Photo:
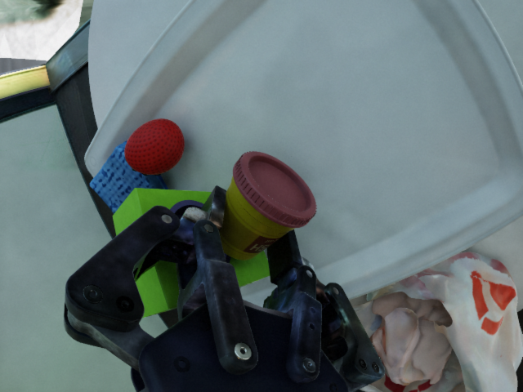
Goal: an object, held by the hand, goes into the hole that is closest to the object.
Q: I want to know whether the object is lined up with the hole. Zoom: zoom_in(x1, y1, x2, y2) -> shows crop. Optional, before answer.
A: zoom_in(90, 90, 320, 320)
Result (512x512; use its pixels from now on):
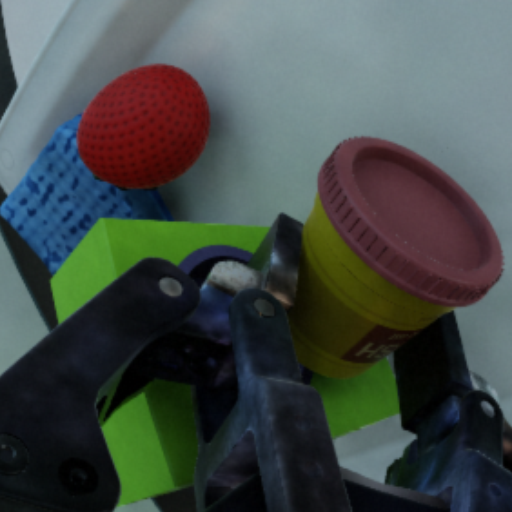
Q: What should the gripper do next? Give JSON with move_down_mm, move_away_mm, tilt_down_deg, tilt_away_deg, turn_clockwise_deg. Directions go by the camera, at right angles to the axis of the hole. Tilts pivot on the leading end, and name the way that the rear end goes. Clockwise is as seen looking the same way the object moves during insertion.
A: {"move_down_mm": -11.1, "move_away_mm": -20.2, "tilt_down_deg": 15, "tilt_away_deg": 2, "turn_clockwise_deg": 0}
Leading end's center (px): (322, 326)
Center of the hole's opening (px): (246, 326)
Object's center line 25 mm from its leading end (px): (368, 271)
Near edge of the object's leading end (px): (285, 351)
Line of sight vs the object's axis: 49.5°
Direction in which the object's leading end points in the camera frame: [-0.55, 0.67, 0.51]
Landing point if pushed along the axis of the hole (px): (308, 334)
